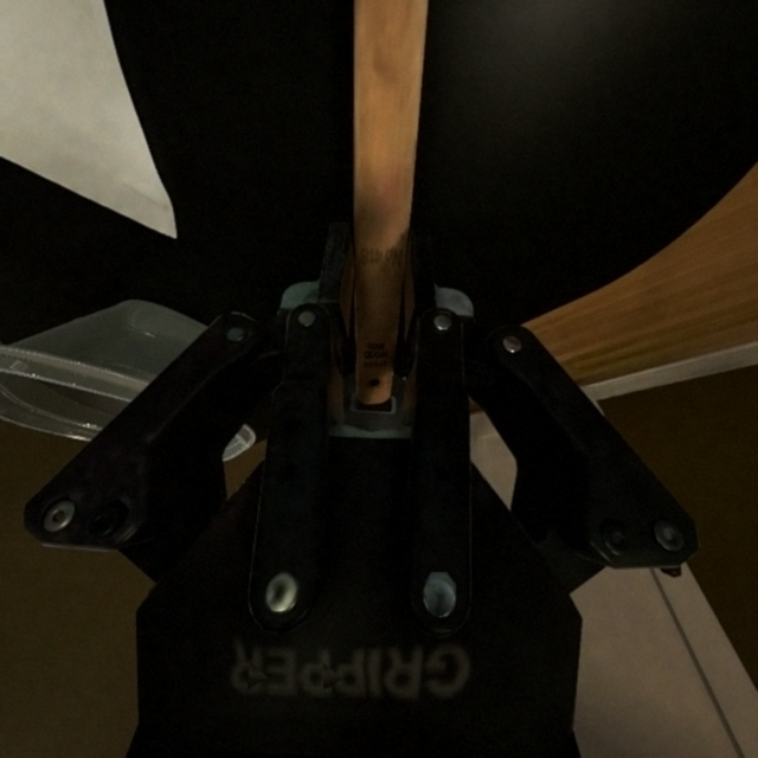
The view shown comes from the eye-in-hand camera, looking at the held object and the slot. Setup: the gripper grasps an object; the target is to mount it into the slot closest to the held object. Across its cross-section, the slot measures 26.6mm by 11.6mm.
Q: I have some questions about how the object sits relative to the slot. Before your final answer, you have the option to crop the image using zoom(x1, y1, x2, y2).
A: zoom(290, 300, 450, 460)
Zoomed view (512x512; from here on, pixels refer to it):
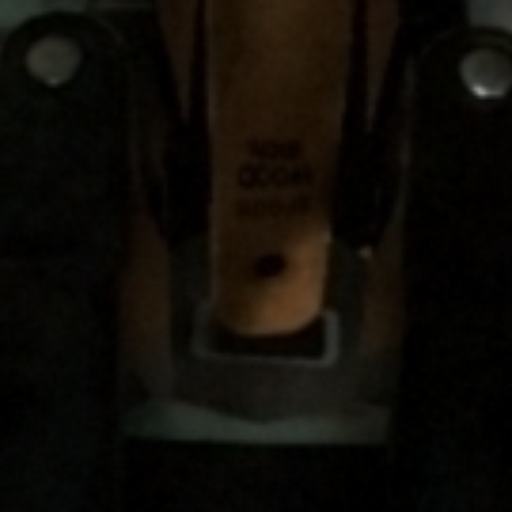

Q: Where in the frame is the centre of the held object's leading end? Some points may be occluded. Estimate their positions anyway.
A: (265, 325)

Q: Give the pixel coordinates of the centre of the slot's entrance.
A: (265, 332)

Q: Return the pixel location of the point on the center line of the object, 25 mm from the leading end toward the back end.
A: (269, 238)

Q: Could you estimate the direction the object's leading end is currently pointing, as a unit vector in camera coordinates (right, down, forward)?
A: [-0.05, 0.72, 0.69]

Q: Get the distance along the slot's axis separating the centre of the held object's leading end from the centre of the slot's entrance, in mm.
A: 3.5

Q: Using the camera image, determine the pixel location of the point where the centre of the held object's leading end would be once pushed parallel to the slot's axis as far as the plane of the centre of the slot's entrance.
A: (265, 332)

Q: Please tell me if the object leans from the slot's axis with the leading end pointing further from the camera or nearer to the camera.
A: Nearer

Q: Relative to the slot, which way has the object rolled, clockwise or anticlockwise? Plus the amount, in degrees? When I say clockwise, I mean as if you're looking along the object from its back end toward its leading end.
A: 11.8° anticlockwise

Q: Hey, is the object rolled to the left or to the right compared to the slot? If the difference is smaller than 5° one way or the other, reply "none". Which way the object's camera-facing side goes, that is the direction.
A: Right

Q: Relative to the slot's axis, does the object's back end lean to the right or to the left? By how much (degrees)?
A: 0.5° right

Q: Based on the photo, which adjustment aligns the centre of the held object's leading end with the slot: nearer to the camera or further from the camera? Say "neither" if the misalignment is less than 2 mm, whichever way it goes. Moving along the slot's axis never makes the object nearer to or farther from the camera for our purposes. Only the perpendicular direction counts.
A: neither

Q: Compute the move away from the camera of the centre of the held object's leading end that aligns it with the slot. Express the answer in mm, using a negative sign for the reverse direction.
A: 0.0
